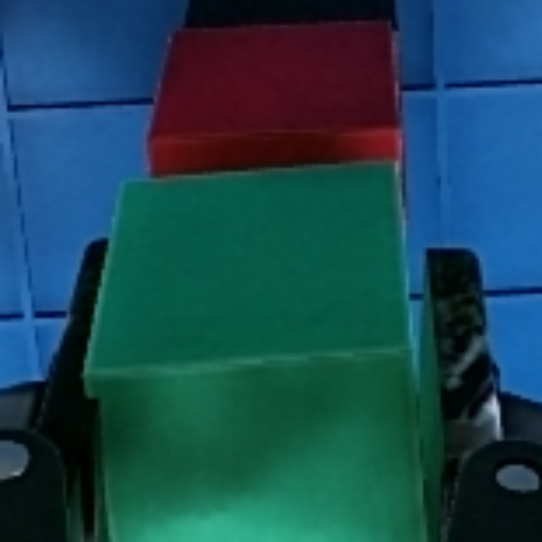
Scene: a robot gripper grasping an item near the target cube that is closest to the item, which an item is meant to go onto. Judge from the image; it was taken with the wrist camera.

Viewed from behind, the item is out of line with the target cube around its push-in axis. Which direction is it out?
Counterclockwise
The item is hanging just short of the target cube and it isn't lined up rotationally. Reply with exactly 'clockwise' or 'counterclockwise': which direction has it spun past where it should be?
counterclockwise
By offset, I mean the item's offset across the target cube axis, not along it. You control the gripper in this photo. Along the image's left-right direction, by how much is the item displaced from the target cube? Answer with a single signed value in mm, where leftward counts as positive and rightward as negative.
+1 mm
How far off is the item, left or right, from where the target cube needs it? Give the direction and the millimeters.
1 mm left
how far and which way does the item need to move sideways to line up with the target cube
1 mm right
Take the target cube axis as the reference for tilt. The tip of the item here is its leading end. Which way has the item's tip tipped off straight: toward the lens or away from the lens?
Toward the lens, by 4°.
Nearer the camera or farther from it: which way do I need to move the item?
Farther from it.
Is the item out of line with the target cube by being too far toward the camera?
Yes
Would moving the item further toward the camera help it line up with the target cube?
No
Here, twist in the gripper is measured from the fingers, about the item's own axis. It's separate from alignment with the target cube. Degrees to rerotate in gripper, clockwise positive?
+5°
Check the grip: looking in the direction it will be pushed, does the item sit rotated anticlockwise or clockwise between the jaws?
It sits rotated anticlockwise between the jaws.
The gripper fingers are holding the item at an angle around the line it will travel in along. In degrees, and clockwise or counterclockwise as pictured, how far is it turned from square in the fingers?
5 degrees, counterclockwise
